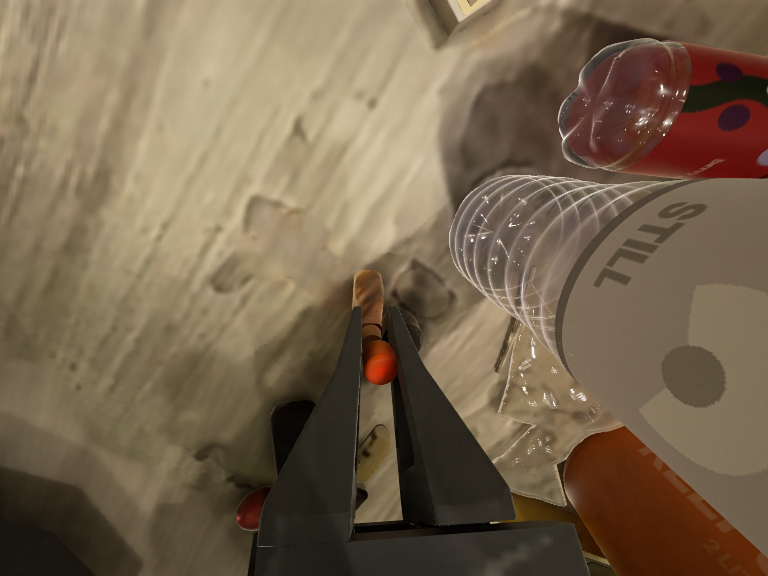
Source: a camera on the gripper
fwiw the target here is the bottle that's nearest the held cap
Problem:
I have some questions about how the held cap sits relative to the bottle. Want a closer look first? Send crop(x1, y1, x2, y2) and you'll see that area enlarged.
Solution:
crop(330, 280, 430, 380)
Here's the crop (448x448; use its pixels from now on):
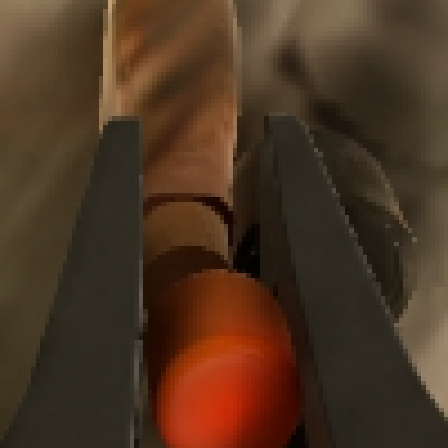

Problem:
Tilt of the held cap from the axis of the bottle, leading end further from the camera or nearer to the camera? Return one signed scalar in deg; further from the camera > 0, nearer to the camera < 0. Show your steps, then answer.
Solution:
If it were straight, the held cap would be seen about 33° from end-on
It's seen about 27° from end-on
Its rear end leans 33 - 27 = 6° nearer to the camera, so its leading end points further from the camera
=> +6

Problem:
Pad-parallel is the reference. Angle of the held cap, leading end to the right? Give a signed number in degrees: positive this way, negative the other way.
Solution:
-1

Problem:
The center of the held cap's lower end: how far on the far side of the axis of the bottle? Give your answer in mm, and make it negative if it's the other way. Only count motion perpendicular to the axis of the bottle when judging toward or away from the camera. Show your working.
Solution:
Leading end at (214, 332), bottle at (188, 288)
Gap along the axis ≈ 12.1 mm
Pushed straight on, it lands at (203, 262)
Its miss has a component of 23.4 px nearer to the camera
Scale that way ≈ 9.16 px/mm
Offset = 23.4 / 9.16 = 2.6 mm
=> -2.6

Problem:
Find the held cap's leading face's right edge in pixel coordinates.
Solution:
(285, 321)

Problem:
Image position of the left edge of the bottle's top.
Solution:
(139, 295)

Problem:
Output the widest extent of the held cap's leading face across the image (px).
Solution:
146

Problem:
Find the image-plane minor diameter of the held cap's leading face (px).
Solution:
132

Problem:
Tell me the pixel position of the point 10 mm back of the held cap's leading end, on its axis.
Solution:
(225, 388)

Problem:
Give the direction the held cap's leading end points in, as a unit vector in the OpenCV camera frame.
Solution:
[-0.10, -0.24, 0.96]

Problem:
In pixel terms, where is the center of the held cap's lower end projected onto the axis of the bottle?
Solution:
(197, 360)

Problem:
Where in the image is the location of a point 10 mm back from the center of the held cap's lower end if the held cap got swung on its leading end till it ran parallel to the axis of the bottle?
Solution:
(224, 400)
